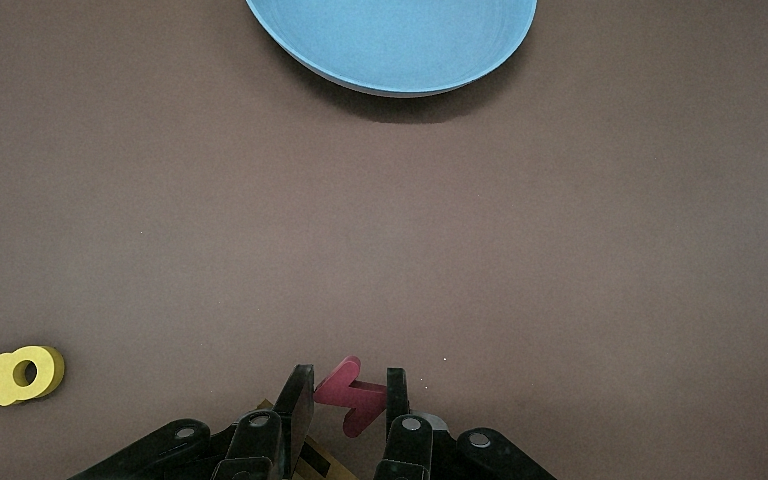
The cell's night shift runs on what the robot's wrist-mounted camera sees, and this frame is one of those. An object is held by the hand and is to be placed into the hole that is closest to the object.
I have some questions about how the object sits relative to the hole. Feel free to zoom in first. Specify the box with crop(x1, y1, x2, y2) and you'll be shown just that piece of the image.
crop(240, 300, 420, 480)
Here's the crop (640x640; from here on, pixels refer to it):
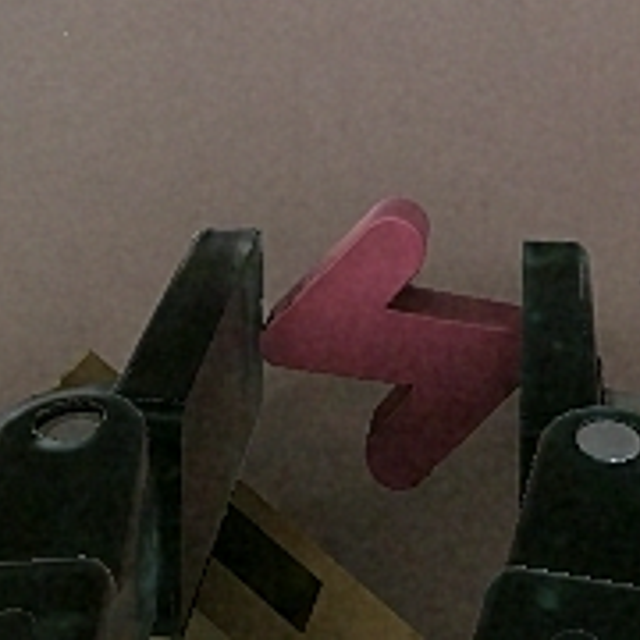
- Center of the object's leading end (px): (327, 410)
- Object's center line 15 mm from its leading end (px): (421, 315)
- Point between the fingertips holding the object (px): (402, 332)
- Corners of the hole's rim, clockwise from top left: (151, 433), (323, 582), (302, 634), (120, 475)
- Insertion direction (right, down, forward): [-0.63, 0.77, 0.07]
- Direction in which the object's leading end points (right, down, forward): [-0.70, 0.71, 0.01]
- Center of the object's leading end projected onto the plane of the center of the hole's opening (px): (251, 501)
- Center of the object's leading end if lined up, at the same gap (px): (303, 435)
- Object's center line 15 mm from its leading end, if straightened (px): (410, 309)

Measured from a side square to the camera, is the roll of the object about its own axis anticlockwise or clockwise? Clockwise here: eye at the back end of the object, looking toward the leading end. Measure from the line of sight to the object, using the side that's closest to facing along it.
Anticlockwise

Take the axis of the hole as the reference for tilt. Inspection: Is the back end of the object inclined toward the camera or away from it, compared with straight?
The back end is inclined 5° away from the camera.

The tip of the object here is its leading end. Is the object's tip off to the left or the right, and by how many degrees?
The left, 5°

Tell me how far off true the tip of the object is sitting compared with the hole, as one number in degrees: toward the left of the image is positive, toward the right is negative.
5°

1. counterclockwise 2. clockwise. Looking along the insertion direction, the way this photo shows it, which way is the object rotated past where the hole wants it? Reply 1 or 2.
1

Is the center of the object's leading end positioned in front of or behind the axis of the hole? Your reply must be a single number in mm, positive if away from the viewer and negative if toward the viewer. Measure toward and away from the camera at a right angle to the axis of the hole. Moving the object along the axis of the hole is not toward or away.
+7.6

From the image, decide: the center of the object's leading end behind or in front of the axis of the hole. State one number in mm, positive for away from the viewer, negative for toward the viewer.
+7.6

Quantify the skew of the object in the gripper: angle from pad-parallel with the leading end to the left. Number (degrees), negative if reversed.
+44
